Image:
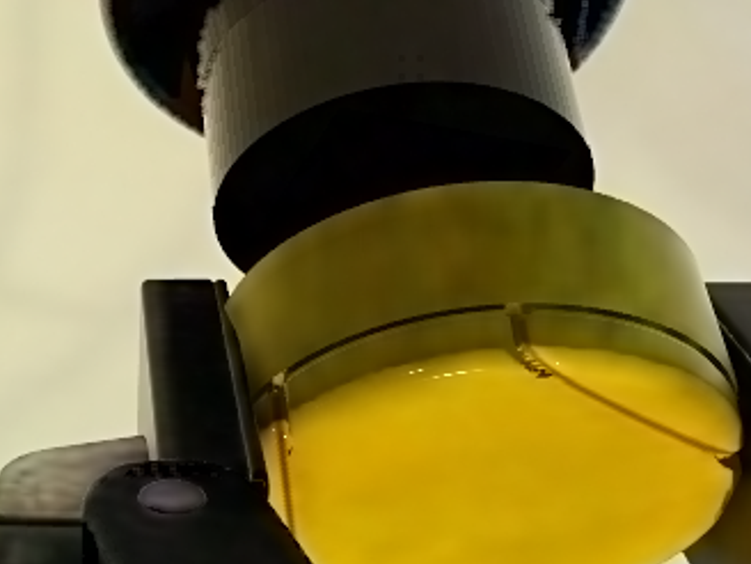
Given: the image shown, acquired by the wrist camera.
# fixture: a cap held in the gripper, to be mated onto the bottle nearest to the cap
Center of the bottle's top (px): (401, 204)
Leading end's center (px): (456, 328)
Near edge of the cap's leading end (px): (433, 186)
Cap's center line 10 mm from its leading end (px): (473, 433)
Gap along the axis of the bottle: 11.8 mm
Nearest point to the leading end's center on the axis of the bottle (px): (420, 319)
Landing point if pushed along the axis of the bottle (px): (435, 213)
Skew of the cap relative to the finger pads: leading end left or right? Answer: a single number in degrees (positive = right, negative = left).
-1
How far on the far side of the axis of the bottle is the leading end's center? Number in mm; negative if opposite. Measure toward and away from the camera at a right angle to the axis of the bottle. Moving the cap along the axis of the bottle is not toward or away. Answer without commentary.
2.1
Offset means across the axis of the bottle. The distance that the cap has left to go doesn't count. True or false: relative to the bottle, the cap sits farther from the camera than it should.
True
